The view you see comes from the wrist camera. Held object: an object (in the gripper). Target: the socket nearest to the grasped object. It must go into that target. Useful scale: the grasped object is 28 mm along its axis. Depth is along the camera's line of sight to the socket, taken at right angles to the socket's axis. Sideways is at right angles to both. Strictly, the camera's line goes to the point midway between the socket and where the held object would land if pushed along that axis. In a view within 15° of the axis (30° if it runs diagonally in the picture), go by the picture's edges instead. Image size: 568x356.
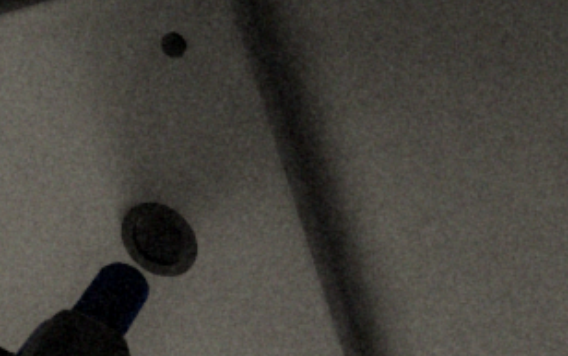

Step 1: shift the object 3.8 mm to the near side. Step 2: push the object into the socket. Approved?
Not yet. Tilt the object's back end 4° left and 8° to the far side, pivoting on its leading end. Then make that move, and push it straight in.
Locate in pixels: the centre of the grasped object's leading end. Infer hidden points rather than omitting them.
(122, 285)
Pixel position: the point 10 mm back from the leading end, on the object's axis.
(100, 319)
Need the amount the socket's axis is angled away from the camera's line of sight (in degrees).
39
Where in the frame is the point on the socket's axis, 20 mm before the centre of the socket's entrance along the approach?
(98, 309)
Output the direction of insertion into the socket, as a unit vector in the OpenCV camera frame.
[0.46, -0.41, 0.79]
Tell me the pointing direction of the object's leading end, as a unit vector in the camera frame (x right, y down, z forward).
[0.34, -0.36, 0.87]
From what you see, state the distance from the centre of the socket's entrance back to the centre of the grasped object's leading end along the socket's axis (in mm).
9.0
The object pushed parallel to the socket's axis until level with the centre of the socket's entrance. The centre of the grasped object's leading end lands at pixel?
(148, 256)
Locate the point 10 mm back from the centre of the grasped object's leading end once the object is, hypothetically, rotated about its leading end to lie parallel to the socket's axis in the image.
(91, 322)
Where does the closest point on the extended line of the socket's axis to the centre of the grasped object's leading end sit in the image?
(133, 269)
